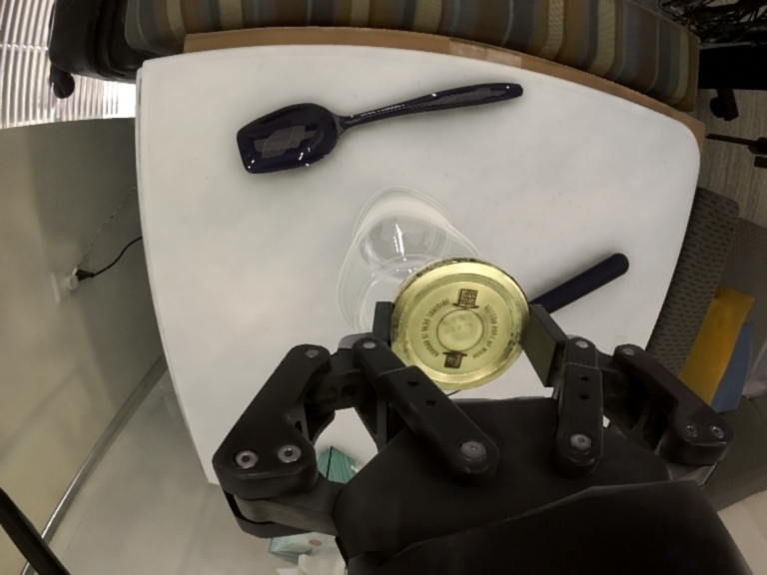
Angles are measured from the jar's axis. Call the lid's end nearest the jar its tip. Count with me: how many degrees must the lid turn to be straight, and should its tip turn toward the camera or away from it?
3.3 degrees, toward the camera.
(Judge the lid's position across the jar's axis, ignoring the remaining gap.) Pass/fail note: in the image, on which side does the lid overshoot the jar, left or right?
Right
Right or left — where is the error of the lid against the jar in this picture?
Right
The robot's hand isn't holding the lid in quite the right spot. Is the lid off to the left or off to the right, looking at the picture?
It's off to the right.
